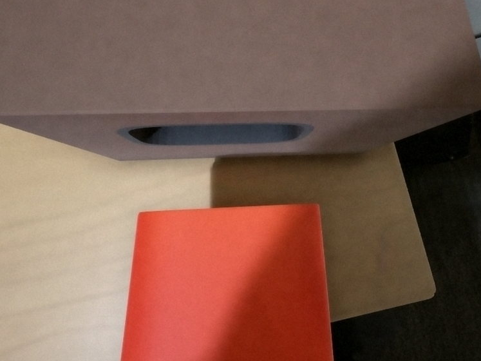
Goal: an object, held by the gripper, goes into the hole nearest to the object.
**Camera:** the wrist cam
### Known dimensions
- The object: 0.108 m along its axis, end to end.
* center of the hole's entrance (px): (220, 135)
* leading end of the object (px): (231, 207)
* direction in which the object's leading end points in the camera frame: [-0.04, -0.94, 0.35]
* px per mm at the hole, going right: 3.8
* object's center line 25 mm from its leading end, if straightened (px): (233, 328)
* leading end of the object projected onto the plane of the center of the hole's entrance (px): (230, 134)

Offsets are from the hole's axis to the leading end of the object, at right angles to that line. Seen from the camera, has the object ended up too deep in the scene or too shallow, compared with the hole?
Too shallow

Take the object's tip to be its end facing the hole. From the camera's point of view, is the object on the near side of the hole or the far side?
The near side.

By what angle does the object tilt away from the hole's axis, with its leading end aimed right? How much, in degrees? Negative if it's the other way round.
1

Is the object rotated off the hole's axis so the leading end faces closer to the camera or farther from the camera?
farther

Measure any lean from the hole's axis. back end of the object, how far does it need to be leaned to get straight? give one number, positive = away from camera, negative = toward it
+5°
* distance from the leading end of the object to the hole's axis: 3.4 mm
